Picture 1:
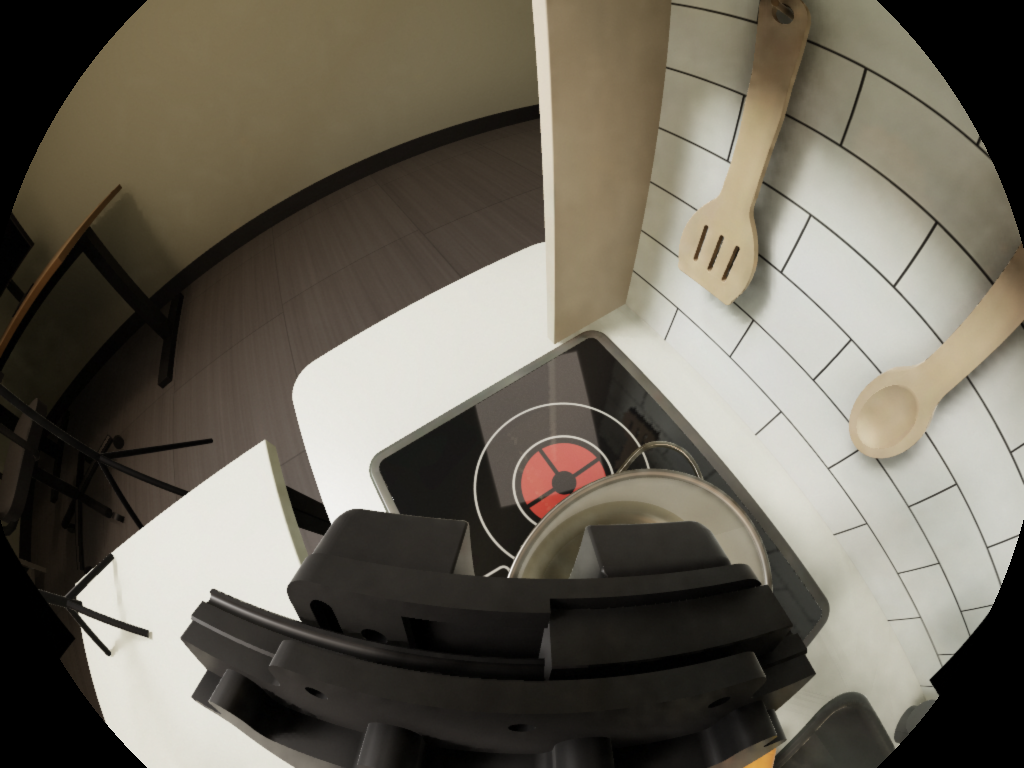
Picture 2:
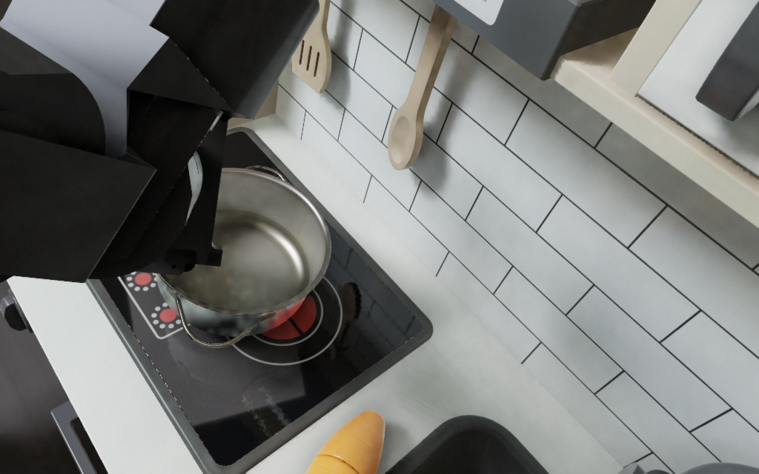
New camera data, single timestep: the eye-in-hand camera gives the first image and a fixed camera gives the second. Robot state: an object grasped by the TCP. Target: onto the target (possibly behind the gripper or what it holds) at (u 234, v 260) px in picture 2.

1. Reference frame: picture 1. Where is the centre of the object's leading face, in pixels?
(618, 601)

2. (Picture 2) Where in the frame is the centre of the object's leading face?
(235, 275)

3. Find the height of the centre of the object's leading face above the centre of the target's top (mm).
9.8 mm

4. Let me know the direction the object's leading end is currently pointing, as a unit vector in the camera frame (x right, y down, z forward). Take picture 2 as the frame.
[-0.31, 0.59, 0.75]

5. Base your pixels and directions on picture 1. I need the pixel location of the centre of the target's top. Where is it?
(612, 563)

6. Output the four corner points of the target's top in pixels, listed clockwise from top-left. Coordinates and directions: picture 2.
(44, 192), (243, 129), (426, 328), (221, 473)

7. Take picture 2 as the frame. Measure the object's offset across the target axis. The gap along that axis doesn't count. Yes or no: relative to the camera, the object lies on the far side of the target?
No

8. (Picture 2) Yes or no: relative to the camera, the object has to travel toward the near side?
No

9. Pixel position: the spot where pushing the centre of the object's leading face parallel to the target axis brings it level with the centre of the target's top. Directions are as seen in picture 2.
(234, 283)

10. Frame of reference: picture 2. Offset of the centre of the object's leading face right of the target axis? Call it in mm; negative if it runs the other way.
+0.6

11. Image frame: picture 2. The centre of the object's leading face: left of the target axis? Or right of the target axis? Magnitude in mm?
right, 0.6 mm

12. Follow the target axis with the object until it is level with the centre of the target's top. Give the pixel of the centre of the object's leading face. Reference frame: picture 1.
(615, 600)

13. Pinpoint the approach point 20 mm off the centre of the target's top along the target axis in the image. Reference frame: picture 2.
(235, 244)

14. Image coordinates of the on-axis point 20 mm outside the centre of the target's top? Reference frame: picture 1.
(619, 561)

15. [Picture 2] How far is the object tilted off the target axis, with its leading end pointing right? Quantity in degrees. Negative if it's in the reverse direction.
-4.8

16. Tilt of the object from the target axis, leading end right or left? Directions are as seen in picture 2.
left

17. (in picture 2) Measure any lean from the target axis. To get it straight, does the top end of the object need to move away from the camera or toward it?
Away

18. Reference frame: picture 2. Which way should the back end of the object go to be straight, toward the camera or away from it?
Away from the camera, by 3.0°.

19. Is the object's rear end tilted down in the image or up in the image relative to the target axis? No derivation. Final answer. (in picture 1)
down

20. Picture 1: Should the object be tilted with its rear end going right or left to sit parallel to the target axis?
left
